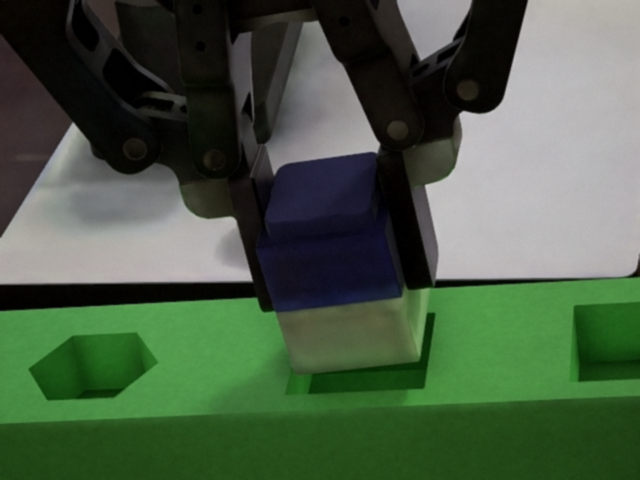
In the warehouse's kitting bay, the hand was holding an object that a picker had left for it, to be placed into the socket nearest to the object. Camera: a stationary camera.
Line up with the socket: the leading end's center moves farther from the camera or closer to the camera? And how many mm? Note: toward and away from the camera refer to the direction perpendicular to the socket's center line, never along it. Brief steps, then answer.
Leading end at [364, 330], socket at [361, 352]
Gap along the axis ≈ 5.4 mm
Pushed straight in, it lands at [367, 348]
Its miss has a component of 3.8 px farther from the camera
Scale that way ≈ 2.14 px/mm
Offset = 3.8 / 2.14 = 1.8 mm
=> Closer, 1.8 mm
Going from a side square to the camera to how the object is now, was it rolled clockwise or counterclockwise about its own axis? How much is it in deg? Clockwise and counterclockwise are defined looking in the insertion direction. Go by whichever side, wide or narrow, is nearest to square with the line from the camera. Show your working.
Across its leading end, its midline runs from [303, 337] to [425, 322]
Square to the camera, that would run from [303, 347] to [425, 312]
So it's rolled about 16° clockwise
=> Clockwise, 16°
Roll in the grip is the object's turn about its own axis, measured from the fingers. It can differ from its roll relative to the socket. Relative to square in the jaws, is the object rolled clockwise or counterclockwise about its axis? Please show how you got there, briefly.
Across its leading end, its midline runs from [303, 337] to [425, 322]
Square in the fingers, that would run from [303, 338] to [426, 321]
So it's rolled about 2° clockwise
=> Clockwise
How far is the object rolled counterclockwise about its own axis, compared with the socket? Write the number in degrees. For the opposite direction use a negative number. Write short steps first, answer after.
Across its leading end, its midline runs from [303, 337] to [425, 322]
Matched to the socket, that would run from [303, 338] to [426, 322]
So it's rolled about 1° clockwise
=> -1
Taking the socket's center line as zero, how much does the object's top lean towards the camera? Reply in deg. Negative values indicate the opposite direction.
3
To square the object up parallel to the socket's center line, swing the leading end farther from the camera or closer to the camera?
Closer
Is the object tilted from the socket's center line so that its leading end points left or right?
Right
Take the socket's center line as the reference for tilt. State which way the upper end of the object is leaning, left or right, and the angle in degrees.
Left, 6 degrees
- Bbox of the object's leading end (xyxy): [294, 285, 431, 376]
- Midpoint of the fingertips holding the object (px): [352, 285]
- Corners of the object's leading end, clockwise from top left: [311, 299], [431, 285], [420, 362], [294, 376]
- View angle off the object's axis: 55°
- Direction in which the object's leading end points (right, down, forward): [0.24, 0.81, 0.54]
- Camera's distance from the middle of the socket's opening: 58.0 cm
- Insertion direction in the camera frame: [0.14, 0.86, 0.49]
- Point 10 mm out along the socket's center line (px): [356, 319]
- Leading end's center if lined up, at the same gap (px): [358, 334]
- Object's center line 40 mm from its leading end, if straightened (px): [343, 191]
